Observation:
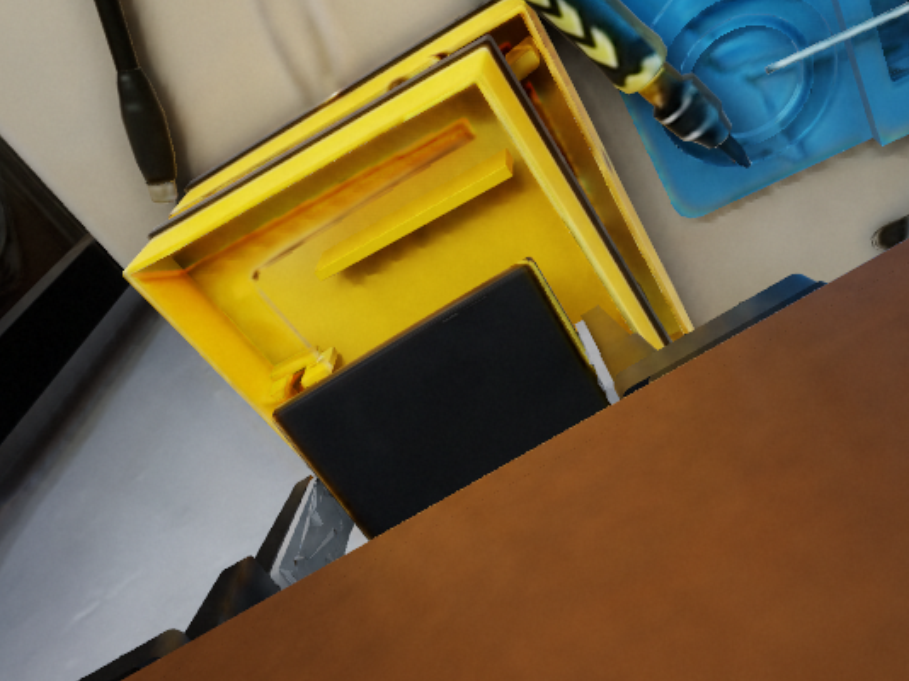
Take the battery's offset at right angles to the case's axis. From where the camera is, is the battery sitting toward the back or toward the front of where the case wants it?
back
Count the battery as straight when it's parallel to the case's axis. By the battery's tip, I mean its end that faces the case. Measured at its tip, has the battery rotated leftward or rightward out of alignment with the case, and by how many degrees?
Leftward, 7°
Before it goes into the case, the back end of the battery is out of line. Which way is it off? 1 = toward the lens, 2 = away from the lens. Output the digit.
1
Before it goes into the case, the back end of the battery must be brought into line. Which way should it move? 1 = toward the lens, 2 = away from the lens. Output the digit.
2
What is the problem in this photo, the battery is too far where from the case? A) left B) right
B
